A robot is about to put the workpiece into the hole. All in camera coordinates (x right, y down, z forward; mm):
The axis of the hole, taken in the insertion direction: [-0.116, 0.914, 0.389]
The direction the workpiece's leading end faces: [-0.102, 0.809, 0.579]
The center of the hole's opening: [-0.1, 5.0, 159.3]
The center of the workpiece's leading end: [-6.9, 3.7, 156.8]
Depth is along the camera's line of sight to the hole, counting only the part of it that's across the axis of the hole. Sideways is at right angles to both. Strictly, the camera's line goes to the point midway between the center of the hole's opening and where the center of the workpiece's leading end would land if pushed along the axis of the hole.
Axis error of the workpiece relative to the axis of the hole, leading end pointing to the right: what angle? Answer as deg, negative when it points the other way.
0
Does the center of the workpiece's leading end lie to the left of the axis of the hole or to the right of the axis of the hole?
left
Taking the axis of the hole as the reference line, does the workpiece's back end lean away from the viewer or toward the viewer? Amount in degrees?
toward, 12°
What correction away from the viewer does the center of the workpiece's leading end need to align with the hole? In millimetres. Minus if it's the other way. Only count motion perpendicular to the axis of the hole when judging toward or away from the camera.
2.1
